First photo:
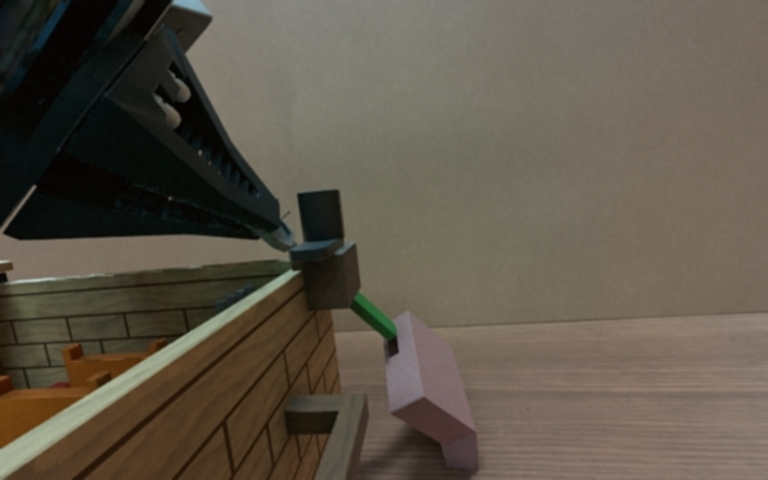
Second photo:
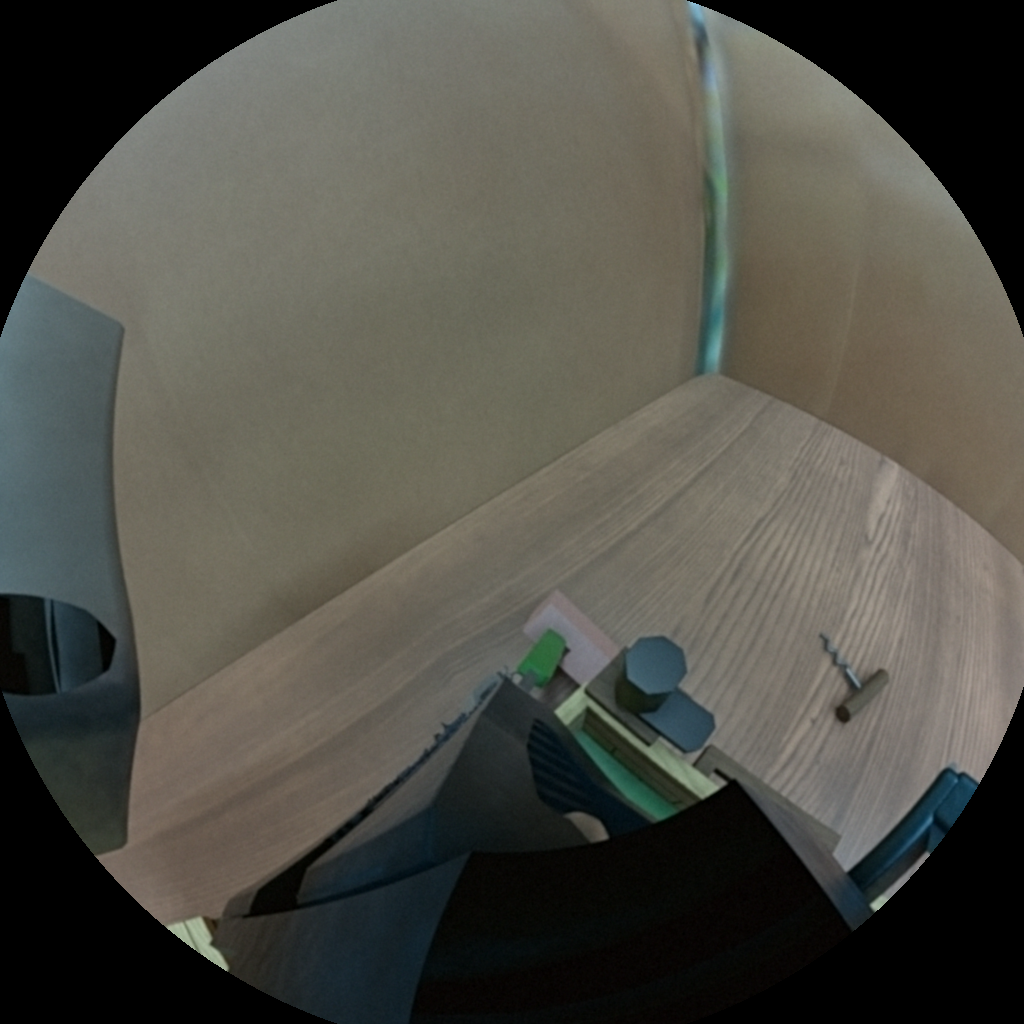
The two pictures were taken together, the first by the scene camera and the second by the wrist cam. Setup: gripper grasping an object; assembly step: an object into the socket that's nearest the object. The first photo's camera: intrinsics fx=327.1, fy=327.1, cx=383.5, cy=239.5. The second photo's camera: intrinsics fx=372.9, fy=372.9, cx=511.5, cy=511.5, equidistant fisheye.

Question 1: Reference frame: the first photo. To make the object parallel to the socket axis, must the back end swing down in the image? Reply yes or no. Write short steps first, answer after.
Leading end at (393, 333)
50 mm back along its center line: (335, 283)
If it were straight, that would be at (334, 288)
The difference has a component of 4.7 px up in the image
At about 1.91 px/mm, that's 4.7 / 1.91 = 2.5 mm
Its back end leans asin(2.5 / 50) = 3° that way, so its leading end points down in the image
So: yes

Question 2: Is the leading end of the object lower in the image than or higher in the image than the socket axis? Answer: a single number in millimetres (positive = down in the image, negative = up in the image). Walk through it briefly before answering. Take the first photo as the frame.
Leading end at (393, 333), socket at (393, 345)
Gap along the axis ≈ 3.7 mm
Pushed straight in, it lands at (396, 336)
Its miss has a component of 9.9 px up in the image
Scale that way ≈ 1.71 px/mm
Offset = 9.9 / 1.71 = 5.8 mm
So: -5.8

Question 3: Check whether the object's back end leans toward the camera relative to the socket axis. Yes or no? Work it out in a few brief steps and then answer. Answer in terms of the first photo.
If it were straight, the object would be seen about 50° from end-on
It's seen about 54° from end-on
Its back end leans 54 - 50 = 4° away from the camera, so its leading end points toward the camera
So: no

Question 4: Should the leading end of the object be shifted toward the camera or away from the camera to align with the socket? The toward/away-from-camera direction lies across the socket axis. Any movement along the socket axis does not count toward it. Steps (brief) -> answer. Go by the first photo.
The first photo: leading end at (393, 333), socket at (393, 345)
The second photo: leading end at (554, 638), socket at (557, 647)
Let g be the gap along the axis, d the offset away from the first photo's camera, and s the offset downward in the first photo
s ≈ -5.8 mm
In the first photo it looks 4.1 mm out along the axis: 0.75 g + 0.66 d + 0.01 s = 4.1
In the second photo it looks -2.2 mm across the axis (right is positive): -1.0 d + 0.03 s = -2.2
Solving: g = 3.8 mm, d = 2.0 mm
So: toward

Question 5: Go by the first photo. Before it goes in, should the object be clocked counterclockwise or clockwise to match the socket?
clockwise

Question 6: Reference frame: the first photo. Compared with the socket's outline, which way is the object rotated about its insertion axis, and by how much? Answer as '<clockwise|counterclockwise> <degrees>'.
counterclockwise 7

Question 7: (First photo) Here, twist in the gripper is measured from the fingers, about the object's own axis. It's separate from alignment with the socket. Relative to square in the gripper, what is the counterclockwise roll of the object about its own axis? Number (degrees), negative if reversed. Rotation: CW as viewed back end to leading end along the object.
7
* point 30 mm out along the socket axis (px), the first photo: (359, 320)
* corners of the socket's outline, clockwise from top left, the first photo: (387, 339), (396, 334), (399, 352), (389, 358)
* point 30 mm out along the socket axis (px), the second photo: (553, 666)
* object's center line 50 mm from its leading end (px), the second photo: (537, 665)
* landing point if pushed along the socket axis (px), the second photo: (555, 636)

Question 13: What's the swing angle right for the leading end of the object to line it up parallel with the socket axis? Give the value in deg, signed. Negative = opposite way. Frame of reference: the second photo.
-4

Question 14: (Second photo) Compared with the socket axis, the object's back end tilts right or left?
left
